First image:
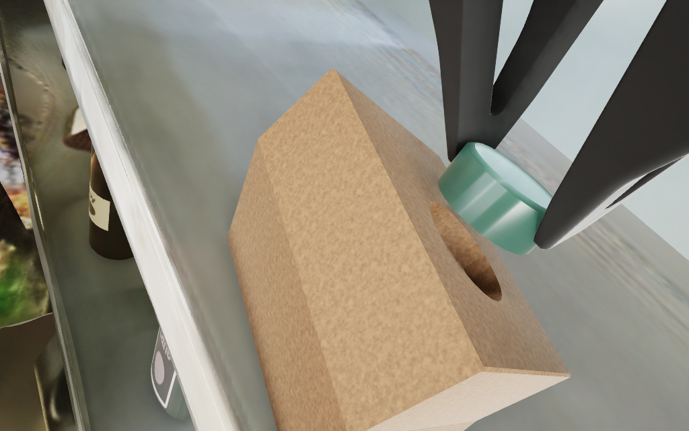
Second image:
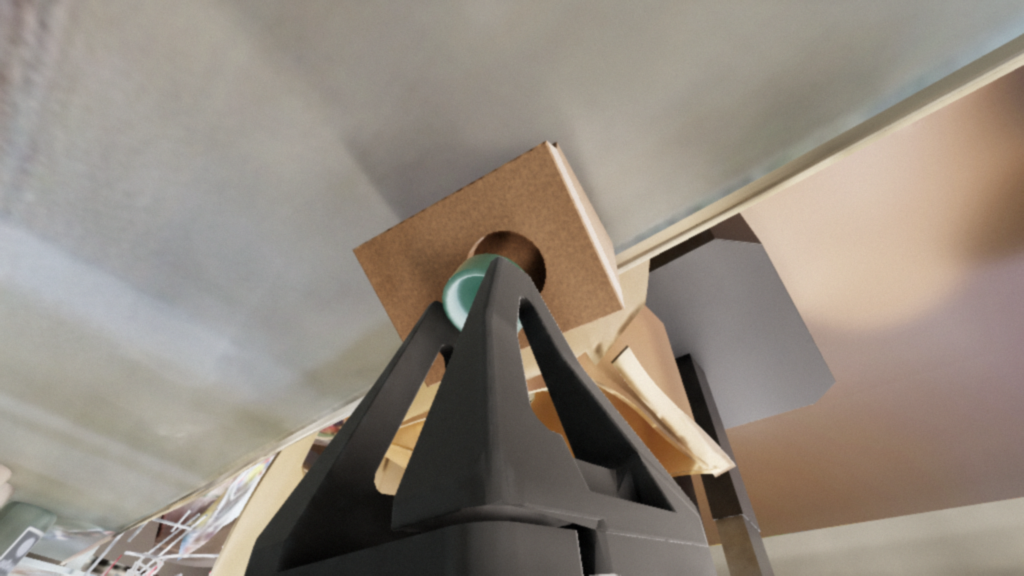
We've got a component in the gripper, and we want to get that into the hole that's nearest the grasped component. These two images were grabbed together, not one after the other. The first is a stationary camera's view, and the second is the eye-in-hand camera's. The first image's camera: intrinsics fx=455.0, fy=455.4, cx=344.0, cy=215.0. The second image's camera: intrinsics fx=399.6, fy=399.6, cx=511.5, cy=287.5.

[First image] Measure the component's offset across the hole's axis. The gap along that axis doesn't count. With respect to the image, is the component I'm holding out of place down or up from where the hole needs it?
up
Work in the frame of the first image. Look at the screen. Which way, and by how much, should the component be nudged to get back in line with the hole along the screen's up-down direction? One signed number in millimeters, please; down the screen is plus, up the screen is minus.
+5.0 mm
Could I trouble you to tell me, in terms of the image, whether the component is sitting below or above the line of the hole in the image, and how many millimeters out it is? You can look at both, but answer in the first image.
Above, 5.0 mm
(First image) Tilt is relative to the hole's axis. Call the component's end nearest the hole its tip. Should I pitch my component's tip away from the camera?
No.
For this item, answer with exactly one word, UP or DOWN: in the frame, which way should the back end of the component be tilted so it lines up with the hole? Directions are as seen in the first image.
DOWN
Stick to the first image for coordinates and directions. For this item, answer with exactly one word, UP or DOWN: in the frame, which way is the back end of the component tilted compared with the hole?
UP
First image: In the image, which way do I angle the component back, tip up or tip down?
Tip up
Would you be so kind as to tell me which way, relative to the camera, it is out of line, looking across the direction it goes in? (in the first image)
Toward the camera
